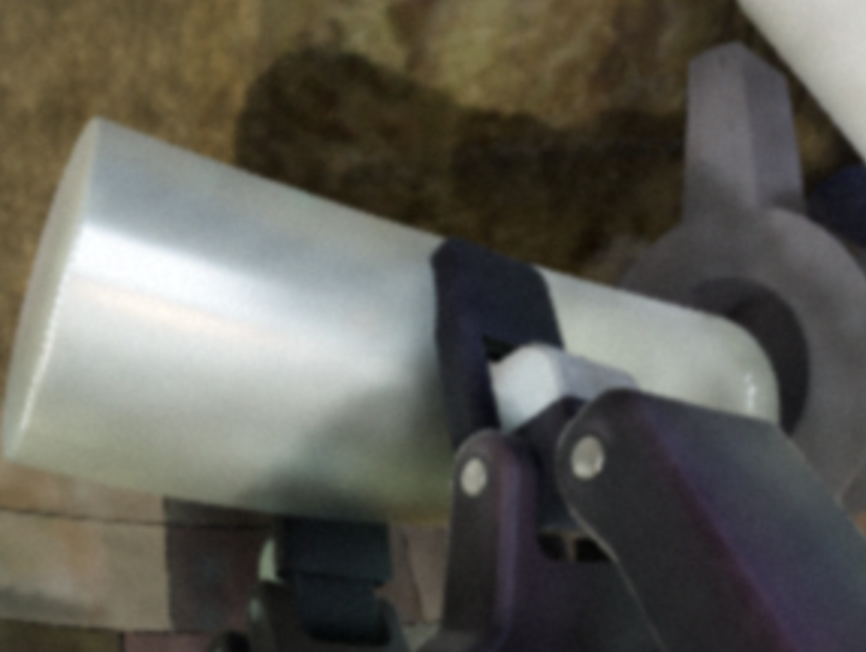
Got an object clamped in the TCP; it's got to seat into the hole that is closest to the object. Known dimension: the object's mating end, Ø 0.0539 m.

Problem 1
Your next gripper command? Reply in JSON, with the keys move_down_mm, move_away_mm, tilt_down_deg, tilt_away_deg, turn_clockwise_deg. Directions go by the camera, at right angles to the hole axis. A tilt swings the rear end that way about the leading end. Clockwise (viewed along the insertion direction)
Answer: {"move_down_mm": -10.6, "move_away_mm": -3.5, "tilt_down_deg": 0, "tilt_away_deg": -1, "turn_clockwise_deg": 0}
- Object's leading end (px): [689, 417]
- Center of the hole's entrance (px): [715, 379]
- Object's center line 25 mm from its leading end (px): [626, 411]
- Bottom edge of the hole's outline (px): [698, 483]
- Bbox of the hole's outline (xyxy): [633, 276, 809, 484]
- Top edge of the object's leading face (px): [704, 315]
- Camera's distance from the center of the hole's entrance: 20.2 cm
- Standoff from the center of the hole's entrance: 4 mm
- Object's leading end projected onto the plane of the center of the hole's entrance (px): [698, 418]
